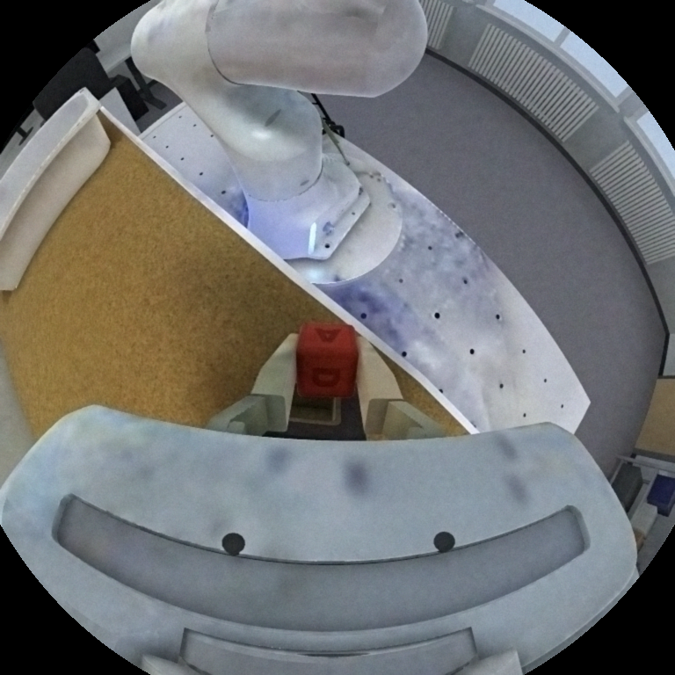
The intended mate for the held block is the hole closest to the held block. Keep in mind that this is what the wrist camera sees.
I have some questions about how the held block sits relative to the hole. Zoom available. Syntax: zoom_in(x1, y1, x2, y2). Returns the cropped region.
zoom_in(230, 300, 400, 470)
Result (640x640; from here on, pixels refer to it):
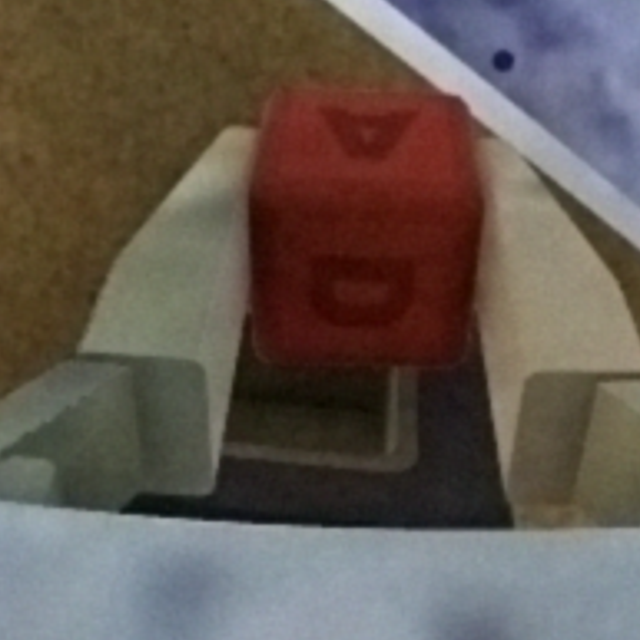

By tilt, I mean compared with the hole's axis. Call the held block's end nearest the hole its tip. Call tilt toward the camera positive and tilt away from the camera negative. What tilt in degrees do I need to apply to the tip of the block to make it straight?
+10°

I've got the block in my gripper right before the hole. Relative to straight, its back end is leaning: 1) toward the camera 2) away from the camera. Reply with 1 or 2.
1

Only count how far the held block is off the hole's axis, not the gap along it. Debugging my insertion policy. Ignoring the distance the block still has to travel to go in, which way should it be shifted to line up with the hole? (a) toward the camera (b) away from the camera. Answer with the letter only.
a

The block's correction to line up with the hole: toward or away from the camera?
Toward

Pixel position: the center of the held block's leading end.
(360, 306)

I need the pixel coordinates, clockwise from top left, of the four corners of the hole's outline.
(189, 306), (397, 327), (396, 458), (144, 431)

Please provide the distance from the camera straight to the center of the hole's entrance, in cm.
17.4 cm

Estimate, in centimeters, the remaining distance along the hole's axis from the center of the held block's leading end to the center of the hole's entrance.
1.18 cm

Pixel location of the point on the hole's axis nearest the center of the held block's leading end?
(285, 318)

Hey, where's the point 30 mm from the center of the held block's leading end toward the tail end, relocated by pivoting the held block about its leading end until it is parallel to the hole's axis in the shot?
(377, 145)
